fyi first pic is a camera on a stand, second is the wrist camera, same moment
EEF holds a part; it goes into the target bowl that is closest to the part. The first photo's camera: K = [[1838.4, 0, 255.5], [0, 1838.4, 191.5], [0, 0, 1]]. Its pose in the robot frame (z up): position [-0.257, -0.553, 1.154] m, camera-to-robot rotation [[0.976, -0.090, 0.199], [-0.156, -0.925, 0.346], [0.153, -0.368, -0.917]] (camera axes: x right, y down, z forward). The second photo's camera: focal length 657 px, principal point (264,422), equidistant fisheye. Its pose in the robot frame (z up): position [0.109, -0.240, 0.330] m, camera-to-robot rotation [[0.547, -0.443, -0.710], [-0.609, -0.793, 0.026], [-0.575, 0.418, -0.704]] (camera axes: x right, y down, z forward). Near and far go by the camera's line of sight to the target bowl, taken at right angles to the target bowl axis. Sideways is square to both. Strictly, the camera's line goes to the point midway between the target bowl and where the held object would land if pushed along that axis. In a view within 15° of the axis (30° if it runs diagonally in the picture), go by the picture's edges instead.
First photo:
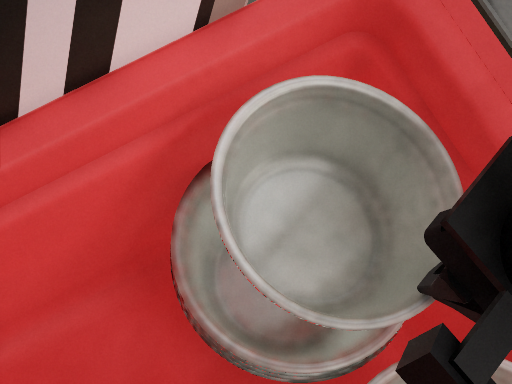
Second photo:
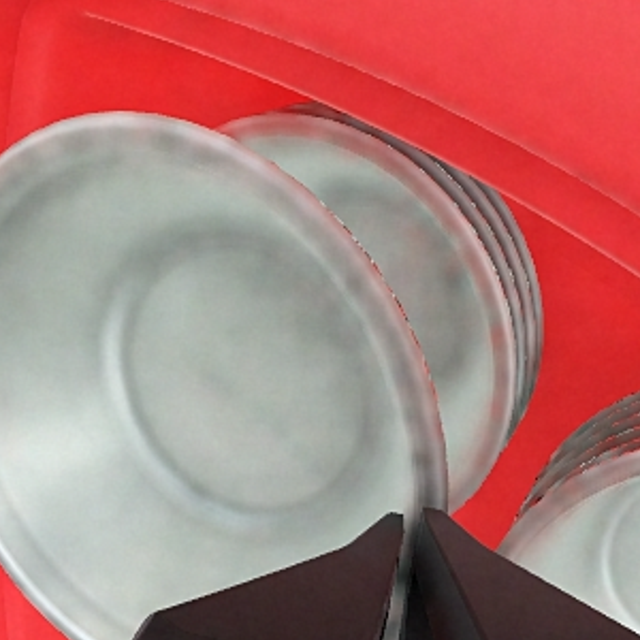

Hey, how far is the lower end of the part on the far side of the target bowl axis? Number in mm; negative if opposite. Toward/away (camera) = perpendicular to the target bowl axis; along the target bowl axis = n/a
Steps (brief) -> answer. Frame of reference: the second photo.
The second photo: leading end at (238,383), target bowl at (287,351)
The first photo: leading end at (307,234), target bowl at (297,250)
Let g be the gap along the axis, d the offset away from the second photo's camera, and s the offset downward in the second photo
s ≈ 0.3 mm
In the second photo it looks 17.0 mm out along the axis: 0.64 g + 0.76 d = 17.0
In the first photo it looks 1.1 mm across the axis (right is positive): -0.89 d + 0.45 s = 1.1
Solving: g = 27.9 mm, d = -1.1 mm
=> -1.1
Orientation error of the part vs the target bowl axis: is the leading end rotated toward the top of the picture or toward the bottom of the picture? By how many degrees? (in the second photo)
down, 1 degree
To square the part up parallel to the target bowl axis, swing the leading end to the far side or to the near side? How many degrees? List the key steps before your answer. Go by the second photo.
Leading end at (238,383)
50 mm back along its center line: (128,448)
If it were straight, that would be at (112,462)
The difference has a component of 18.9 px to the near side
At about 2.29 px/mm, that's 18.9 / 2.29 = 8.3 mm
Its rear end leans asin(8.3 / 50) = 10° that way, so its leading end points to the far side
=> near side, 10 degrees
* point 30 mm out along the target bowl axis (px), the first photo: (306,232)
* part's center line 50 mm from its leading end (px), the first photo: (338,202)
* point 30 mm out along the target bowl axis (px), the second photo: (230,386)
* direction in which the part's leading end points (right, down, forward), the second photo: [0.47, -0.35, 0.81]
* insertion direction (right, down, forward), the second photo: [0.57, -0.42, 0.70]
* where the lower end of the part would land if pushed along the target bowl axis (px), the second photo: (290,350)
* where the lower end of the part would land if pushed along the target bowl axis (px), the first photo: (299,251)
